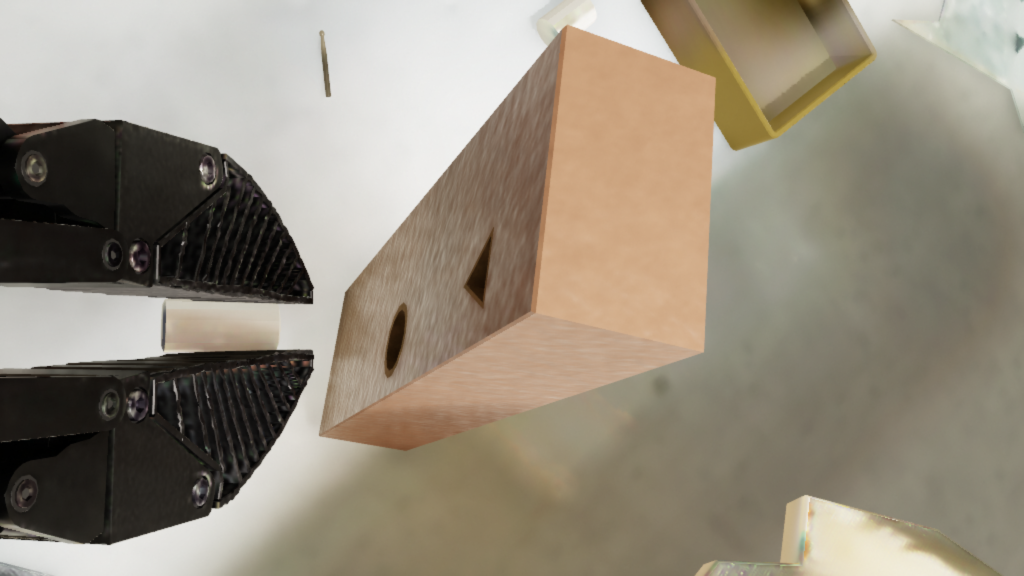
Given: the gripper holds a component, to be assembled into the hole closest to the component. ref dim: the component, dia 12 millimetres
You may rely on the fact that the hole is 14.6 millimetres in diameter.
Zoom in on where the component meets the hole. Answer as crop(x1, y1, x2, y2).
crop(80, 110, 490, 520)
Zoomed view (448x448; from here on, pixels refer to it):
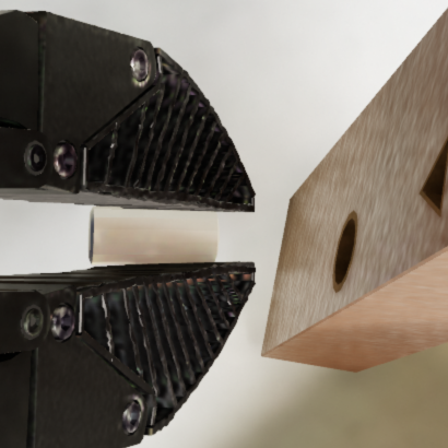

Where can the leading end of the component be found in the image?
[215, 236]

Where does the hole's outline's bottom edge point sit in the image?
[337, 284]

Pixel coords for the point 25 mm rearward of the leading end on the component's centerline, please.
[90, 235]

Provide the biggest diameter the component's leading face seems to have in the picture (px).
55 px

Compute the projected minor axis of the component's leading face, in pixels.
9 px

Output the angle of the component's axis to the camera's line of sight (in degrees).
80°

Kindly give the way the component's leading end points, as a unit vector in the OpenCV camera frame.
[0.91, 0.03, 0.42]

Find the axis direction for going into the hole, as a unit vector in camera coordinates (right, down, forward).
[0.92, 0.22, 0.33]

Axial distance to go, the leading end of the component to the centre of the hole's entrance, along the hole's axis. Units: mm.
26 mm

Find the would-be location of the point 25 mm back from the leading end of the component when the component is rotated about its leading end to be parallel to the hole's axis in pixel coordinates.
[93, 211]

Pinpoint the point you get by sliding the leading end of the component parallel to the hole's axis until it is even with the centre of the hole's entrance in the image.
[333, 260]

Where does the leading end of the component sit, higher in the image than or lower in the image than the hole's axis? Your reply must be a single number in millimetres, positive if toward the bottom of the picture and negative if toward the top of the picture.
3

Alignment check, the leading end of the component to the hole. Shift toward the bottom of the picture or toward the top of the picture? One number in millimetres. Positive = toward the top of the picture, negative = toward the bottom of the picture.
3

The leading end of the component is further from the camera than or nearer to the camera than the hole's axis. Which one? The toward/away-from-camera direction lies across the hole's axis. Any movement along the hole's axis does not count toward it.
Further

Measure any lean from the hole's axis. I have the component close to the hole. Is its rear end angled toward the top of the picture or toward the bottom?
Bottom

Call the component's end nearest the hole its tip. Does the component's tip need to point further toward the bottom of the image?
Yes

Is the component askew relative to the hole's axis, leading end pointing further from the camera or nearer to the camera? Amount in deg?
Further, 5°

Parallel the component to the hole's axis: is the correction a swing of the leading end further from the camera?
No
